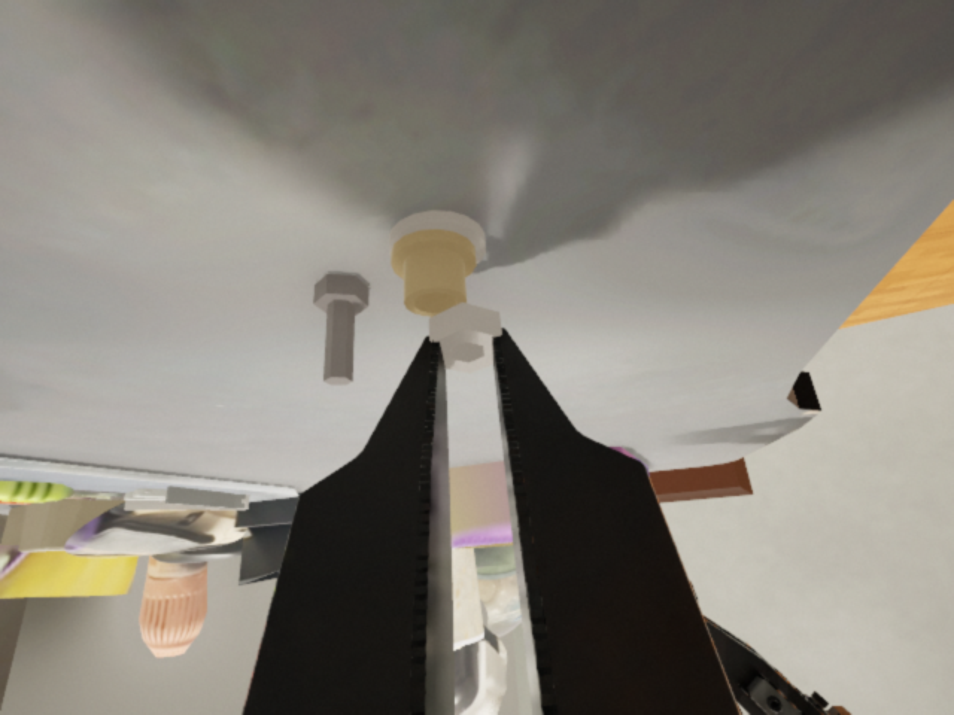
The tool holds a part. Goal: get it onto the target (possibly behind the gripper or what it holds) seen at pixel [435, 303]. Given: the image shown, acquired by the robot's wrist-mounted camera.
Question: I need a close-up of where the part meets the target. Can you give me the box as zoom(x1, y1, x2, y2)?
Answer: zoom(370, 250, 550, 430)
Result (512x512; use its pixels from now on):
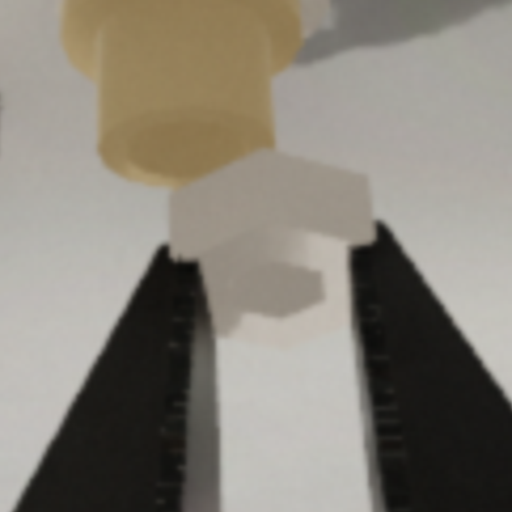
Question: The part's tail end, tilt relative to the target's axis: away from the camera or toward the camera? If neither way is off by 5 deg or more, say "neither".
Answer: toward
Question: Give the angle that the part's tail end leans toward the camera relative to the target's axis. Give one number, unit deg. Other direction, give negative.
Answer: 12
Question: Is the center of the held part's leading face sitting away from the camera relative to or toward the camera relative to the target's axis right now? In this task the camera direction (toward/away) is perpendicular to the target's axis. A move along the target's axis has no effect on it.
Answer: away
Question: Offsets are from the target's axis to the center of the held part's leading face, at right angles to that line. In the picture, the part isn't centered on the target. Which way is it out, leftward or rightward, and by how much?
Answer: Rightward, 5 mm
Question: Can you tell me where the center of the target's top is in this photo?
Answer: [187, 150]
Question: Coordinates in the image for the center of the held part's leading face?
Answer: [272, 219]
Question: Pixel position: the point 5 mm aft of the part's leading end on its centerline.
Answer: [277, 290]
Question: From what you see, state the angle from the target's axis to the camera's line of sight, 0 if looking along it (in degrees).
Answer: 63 deg
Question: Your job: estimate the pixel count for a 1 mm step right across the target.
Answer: 17.9
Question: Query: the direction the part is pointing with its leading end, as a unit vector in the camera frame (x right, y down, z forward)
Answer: [-0.07, -0.84, 0.54]
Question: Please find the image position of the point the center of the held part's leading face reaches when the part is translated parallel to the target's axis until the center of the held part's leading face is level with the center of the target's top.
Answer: [270, 177]
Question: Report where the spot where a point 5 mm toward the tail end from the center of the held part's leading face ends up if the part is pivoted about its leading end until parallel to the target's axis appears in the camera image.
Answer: [277, 299]
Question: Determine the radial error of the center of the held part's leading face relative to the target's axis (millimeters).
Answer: 6 mm
